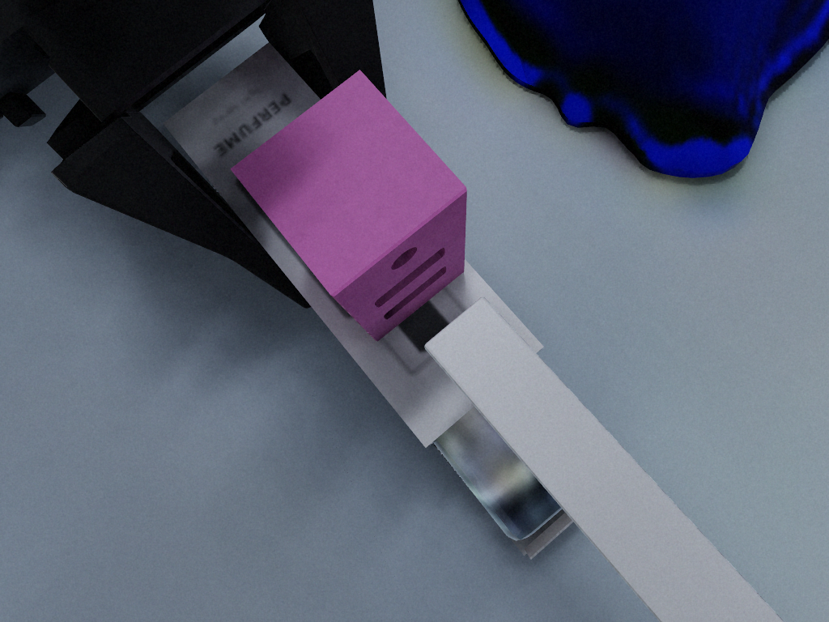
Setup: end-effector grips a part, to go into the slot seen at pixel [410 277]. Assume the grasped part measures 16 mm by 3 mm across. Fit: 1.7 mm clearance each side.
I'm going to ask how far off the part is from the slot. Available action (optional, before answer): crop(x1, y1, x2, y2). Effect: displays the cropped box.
crop(300, 120, 720, 540)
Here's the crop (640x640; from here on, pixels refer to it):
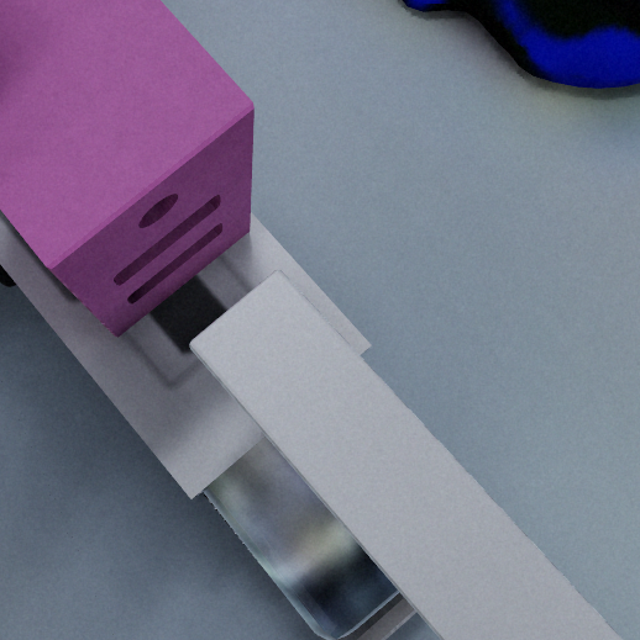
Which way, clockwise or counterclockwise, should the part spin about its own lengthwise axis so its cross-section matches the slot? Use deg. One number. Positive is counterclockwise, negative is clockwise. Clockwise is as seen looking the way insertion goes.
1.2
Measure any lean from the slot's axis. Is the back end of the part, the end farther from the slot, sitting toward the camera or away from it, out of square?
Toward the camera
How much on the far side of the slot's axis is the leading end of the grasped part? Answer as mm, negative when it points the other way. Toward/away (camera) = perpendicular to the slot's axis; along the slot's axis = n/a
-5.5
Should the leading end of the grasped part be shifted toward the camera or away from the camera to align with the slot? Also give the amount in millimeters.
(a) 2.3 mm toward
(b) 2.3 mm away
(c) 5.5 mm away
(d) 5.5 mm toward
c
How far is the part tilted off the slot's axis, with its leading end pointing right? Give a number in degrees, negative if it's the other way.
-1.5
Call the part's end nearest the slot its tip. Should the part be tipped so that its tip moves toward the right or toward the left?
Its tip should move toward the right.
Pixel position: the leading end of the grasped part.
(233, 307)
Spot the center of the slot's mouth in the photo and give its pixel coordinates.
(168, 240)
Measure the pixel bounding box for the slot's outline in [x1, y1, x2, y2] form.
[112, 192, 220, 287]
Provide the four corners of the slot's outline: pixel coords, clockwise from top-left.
(112, 278), (219, 192), (220, 205), (118, 287)
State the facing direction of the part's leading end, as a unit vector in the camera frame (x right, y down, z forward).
[-0.63, -0.73, 0.26]
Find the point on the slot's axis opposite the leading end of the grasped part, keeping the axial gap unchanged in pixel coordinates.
(231, 316)
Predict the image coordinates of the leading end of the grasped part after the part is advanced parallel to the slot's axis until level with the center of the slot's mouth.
(167, 228)
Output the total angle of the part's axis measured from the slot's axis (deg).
3.8°
